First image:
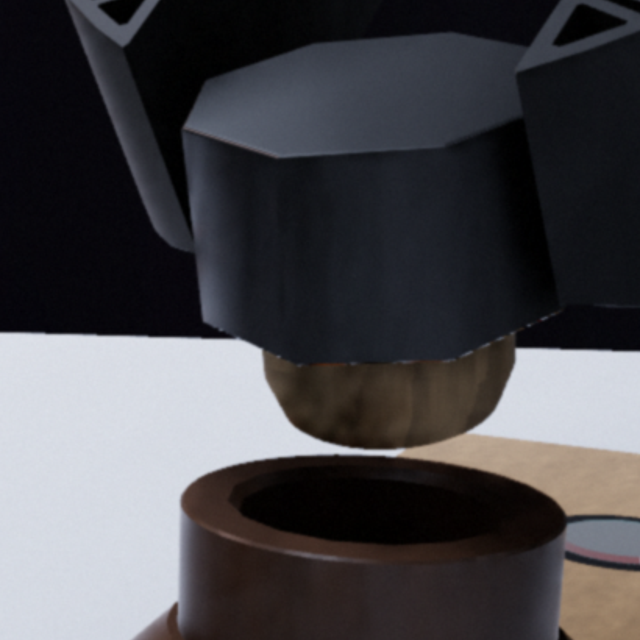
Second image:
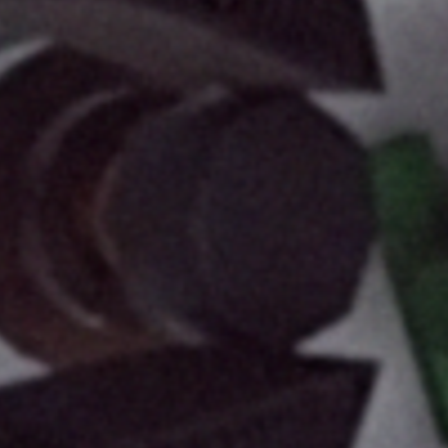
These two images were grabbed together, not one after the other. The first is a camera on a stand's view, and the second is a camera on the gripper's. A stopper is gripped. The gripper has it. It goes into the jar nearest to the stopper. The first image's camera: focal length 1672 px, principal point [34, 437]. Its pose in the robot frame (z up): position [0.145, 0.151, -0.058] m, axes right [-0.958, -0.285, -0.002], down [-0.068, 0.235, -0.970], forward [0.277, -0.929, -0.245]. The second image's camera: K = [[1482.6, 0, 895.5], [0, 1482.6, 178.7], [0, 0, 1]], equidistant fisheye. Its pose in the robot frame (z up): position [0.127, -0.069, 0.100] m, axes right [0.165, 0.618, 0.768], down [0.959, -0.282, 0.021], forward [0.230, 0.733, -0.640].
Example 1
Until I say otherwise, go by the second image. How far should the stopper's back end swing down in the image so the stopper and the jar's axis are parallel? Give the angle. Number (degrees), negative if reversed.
2
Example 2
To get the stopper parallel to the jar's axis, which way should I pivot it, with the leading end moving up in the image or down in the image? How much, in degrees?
2 deg up
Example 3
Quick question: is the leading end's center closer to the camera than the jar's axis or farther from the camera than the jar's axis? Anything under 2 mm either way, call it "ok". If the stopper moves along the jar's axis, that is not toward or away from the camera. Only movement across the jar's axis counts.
Closer
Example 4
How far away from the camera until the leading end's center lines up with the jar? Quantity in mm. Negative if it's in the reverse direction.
3.4
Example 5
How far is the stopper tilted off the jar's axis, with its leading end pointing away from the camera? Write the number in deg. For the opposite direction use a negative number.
-16
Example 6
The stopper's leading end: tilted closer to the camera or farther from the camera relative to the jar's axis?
Closer
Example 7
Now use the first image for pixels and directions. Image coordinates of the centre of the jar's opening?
[370, 501]
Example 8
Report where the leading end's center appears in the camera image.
[390, 399]
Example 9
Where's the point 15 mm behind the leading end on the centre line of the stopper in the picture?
[381, 246]
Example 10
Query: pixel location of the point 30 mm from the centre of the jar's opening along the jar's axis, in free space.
[386, 165]
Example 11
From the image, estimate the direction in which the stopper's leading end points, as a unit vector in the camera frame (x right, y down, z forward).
[0.15, 0.87, 0.46]
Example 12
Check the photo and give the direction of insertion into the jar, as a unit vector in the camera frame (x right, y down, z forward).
[0.00, 0.97, 0.24]
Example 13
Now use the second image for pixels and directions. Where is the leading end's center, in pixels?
[150, 214]
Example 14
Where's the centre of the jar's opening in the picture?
[150, 211]
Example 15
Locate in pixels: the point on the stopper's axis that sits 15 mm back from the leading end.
[219, 217]
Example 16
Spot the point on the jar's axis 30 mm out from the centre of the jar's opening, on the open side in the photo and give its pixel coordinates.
[236, 221]
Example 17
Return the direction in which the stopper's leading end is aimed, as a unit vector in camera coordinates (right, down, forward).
[-0.92, -0.02, 0.40]
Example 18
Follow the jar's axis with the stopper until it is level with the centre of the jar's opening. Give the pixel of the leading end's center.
[128, 211]
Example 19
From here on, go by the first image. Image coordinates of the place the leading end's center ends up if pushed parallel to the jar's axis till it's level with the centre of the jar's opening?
[385, 492]
